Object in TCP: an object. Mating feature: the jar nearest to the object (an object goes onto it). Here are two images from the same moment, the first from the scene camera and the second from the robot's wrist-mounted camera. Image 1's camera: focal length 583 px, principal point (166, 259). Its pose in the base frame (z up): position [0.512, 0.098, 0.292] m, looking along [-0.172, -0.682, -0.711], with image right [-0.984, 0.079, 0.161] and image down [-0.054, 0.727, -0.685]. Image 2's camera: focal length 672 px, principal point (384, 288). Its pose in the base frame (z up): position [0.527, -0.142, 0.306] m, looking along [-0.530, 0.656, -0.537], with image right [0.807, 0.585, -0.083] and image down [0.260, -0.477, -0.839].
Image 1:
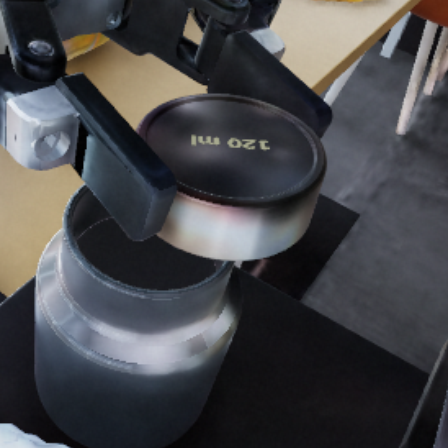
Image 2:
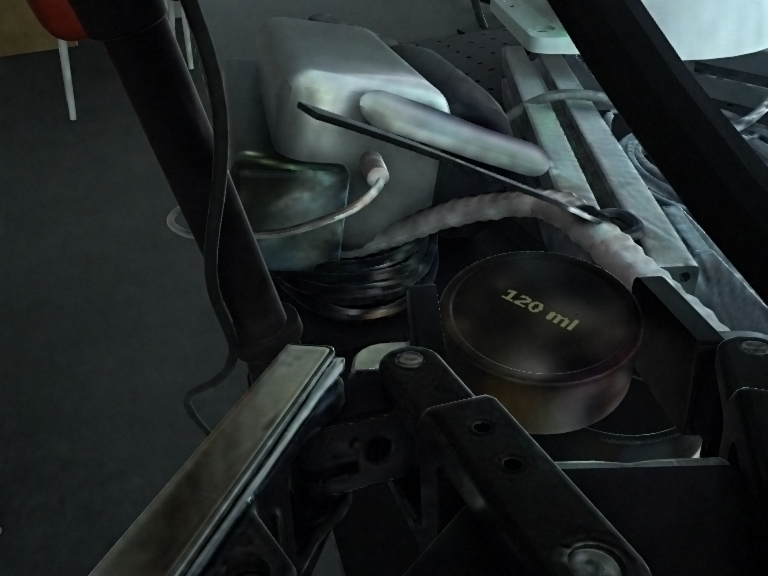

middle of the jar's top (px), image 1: (153, 222)
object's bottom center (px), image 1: (221, 196)
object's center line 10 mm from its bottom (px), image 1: (226, 164)
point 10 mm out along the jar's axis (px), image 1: (159, 192)
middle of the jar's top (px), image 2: (616, 371)
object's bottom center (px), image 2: (532, 358)
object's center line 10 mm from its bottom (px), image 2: (536, 329)
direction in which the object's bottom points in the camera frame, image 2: [0.03, 0.79, 0.61]
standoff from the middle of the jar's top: 3 mm
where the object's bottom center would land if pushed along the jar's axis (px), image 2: (532, 367)
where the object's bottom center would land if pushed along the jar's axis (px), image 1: (218, 204)
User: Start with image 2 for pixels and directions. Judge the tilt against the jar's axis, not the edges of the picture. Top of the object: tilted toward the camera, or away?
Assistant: Toward
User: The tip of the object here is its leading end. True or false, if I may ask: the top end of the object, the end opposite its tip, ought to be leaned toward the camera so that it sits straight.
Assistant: False
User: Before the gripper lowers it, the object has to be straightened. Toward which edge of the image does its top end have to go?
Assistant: Left
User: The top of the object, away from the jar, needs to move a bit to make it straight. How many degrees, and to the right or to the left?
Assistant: 4.1° to the left
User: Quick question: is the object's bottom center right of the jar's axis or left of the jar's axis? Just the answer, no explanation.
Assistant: left
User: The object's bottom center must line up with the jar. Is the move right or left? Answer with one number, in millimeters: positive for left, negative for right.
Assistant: -20
